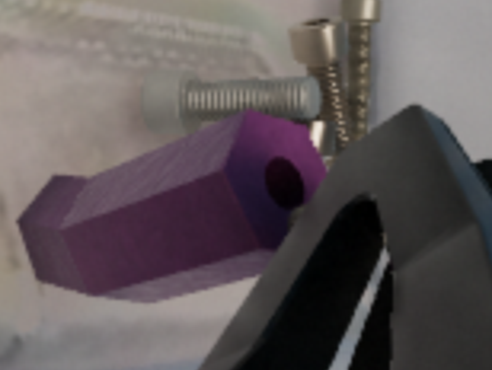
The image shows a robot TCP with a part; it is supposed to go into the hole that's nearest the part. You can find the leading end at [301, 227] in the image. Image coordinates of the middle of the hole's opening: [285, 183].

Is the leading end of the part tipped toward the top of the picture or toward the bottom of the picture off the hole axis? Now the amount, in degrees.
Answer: up, 1.8 degrees
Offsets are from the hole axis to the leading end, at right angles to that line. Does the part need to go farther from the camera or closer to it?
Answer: Farther from the camera, by 3.0 mm.
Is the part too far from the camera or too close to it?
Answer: Too close to the camera, by 3.0 mm.
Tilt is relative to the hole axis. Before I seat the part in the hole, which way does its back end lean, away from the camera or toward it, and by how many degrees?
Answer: Toward the camera, by 10.4 degrees.
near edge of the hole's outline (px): [267, 189]
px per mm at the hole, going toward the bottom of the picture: 6.8
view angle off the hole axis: 49.5 degrees
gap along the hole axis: 2.6 mm
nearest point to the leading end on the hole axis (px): [298, 179]
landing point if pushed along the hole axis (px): [288, 232]
